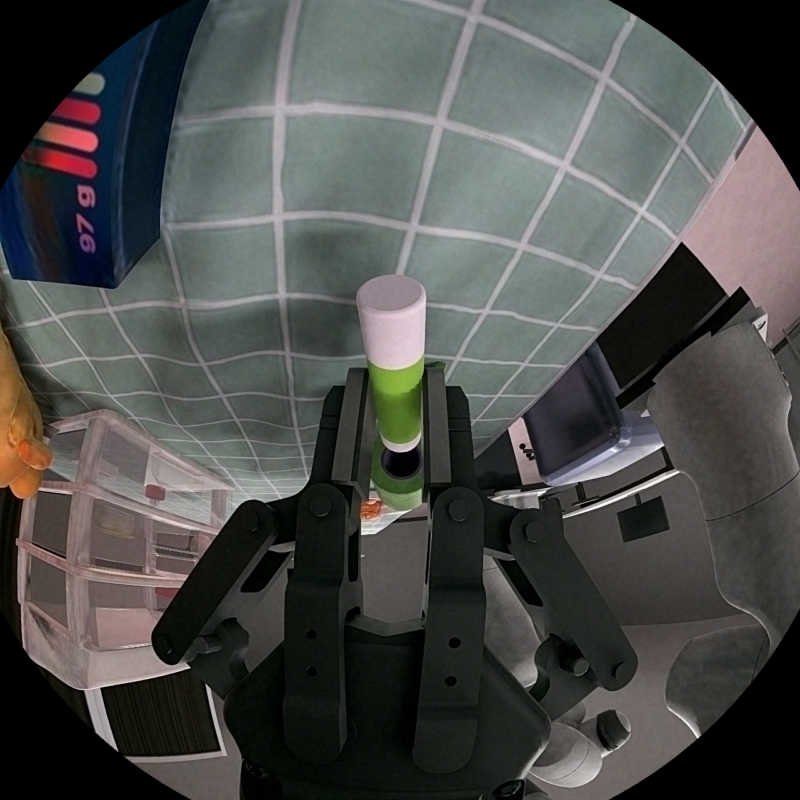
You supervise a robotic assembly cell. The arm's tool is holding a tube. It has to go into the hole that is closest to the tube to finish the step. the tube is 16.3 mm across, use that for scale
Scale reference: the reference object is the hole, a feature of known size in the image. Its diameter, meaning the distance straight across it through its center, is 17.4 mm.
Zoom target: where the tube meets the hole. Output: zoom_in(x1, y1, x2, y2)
zoom_in(310, 330, 530, 550)
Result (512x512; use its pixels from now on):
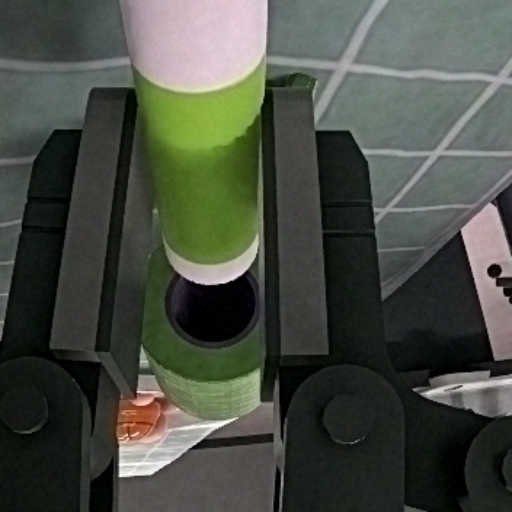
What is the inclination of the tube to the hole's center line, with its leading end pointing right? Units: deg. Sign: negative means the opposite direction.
1
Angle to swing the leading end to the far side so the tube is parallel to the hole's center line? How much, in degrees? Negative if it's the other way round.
5
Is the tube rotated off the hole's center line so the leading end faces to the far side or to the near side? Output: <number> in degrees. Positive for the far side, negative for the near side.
-5
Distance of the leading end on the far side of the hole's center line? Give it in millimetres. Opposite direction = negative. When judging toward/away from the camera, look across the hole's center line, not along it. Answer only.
2.0
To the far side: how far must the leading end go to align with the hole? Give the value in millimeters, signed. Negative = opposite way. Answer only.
-2.0
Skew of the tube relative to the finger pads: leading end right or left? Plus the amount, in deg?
0 deg
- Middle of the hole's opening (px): (213,301)
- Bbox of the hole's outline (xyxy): [171, 262, 255, 342]
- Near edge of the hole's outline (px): (215,342)
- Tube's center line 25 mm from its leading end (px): (205,164)
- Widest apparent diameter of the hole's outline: 84 px
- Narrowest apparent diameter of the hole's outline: 79 px
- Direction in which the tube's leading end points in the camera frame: [0.04, 0.57, 0.82]
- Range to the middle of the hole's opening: 15.1 cm
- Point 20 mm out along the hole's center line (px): (211,267)
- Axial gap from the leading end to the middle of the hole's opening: 25.7 mm
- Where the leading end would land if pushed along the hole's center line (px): (214,292)
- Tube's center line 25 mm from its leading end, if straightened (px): (208,176)
